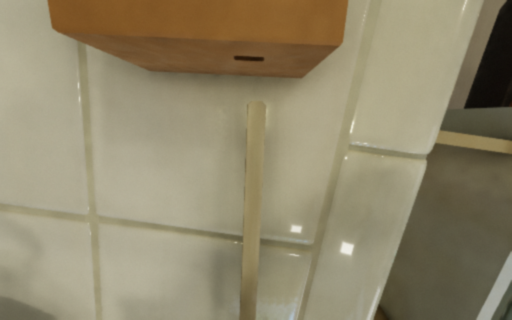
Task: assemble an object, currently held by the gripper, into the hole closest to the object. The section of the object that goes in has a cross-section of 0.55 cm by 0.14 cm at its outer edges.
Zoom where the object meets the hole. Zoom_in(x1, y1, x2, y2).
zoom_in(150, 10, 360, 220)
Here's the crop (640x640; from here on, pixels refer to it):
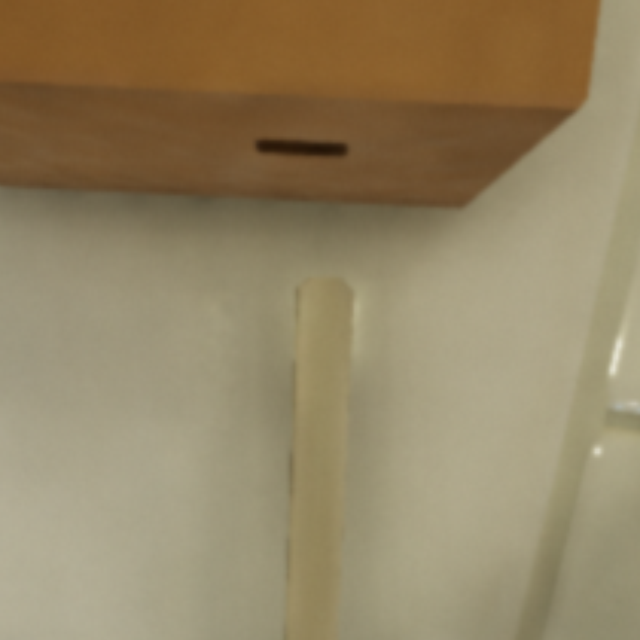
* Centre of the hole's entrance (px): (302, 148)
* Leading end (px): (326, 277)
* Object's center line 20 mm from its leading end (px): (315, 492)
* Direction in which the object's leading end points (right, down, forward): [0.05, -0.99, -0.14]
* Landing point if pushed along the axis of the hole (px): (331, 150)
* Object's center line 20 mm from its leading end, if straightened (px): (316, 488)
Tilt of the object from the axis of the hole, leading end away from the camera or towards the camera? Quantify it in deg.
5 degrees away
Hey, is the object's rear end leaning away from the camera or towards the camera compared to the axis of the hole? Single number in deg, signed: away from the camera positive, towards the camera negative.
-5
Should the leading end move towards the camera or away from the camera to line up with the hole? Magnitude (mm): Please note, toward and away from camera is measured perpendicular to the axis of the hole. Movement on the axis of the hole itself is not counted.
0 mm
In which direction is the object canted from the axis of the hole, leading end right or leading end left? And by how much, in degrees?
0 degrees
